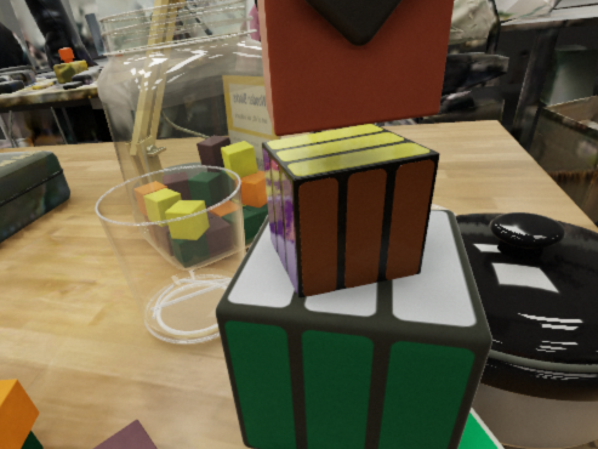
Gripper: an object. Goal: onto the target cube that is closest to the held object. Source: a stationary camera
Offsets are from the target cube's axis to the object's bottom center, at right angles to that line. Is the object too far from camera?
No

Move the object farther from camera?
Yes

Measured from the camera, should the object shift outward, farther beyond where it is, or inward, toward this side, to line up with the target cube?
Outward
